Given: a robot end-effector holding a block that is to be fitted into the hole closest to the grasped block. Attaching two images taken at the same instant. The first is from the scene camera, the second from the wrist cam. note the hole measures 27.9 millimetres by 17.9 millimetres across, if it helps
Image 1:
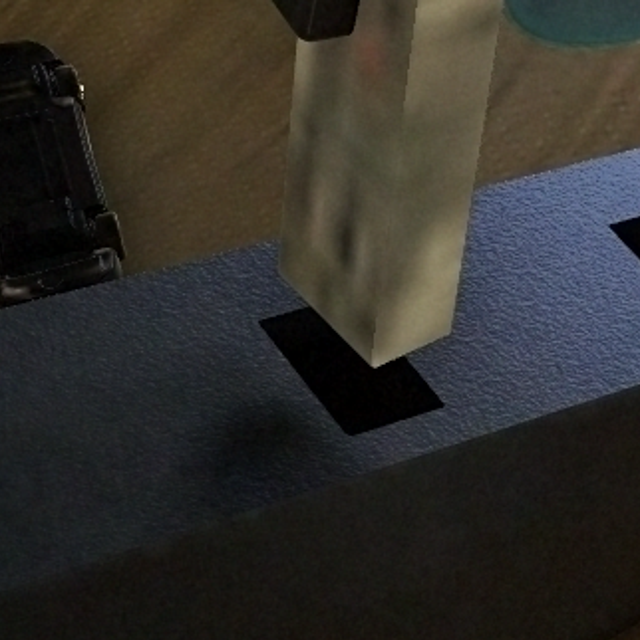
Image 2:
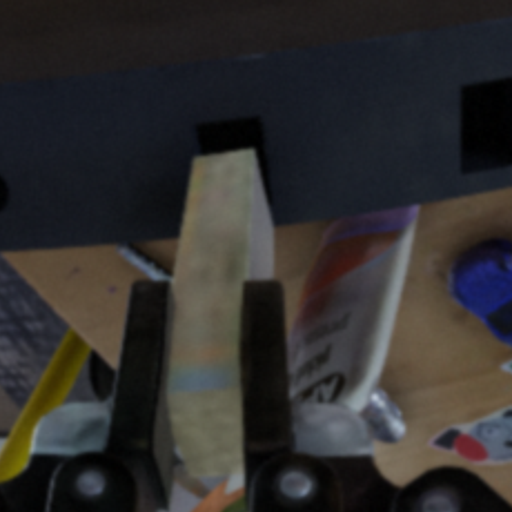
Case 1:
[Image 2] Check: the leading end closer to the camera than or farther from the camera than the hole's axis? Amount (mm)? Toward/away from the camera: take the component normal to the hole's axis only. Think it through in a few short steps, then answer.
Image 2: leading end at (234, 194), hole at (232, 166)
Image 1: leading end at (364, 303), hole at (350, 363)
Let g be the gap along the axis, d the offset away from image 2's camera, and s the offset to the right in image 2
s ≈ -0.1 mm
In image 2 it looks 6.9 mm out along the axis: 0.54 g + 0.84 d = 6.9
In image 1 it looks 9.3 mm out along the axis: 0.75 g - 0.54 d + 0.38 s = 9.3
Solving: g = 12.6 mm, d = 0.1 mm
So: Farther, 0.1 mm
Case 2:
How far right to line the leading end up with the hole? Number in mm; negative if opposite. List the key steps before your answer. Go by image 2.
Leading end at (234, 194), hole at (232, 166)
Gap along the axis ≈ 12.6 mm
Pushed straight in, it lands at (232, 166)
Its miss has a component of 0.2 px left
Scale that way ≈ 3.87 px/mm
Offset = 0.2 / 3.87 = 0.1 mm
So: 0.1
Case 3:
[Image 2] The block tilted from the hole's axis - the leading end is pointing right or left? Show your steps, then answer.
Leading end at (234, 194)
50 mm back along its center line: (221, 336)
If it were straight, that would be at (244, 336)
The difference has a component of 23.3 px left
At about 5.18 px/mm, that's 23.3 / 5.18 = 4.5 mm
Its rear end leans asin(4.5 / 50) = 5° that way, so its leading end points right
So: Right
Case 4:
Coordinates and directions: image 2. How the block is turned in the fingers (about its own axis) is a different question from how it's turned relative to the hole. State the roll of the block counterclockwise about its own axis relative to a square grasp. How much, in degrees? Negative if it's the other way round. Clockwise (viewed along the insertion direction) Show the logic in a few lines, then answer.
Across its leading end, its midline runs from (204, 198) to (264, 189)
Square in the fingers, that would run from (203, 194) to (265, 193)
So it's rolled about 10° counterclockwise
So: 10
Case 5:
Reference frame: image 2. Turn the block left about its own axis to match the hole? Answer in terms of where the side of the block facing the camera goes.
No
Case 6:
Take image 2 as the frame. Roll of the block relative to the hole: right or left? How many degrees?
Left, 5°
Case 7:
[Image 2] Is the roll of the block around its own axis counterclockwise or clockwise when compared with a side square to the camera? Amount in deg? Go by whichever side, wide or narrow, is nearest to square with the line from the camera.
Counterclockwise, 17°
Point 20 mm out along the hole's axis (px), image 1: (372, 266)
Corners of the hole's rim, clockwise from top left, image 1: (256, 320), (353, 294), (446, 406), (348, 437)
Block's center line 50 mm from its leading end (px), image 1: (393, 36)
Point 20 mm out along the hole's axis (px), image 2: (235, 211)
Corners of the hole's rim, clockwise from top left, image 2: (190, 124), (260, 115), (272, 204), (206, 213)
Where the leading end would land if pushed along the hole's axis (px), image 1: (350, 363)
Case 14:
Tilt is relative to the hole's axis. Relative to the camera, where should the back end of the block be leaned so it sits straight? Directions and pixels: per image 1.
Away from the camera
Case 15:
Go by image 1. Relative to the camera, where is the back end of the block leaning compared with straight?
Toward the camera
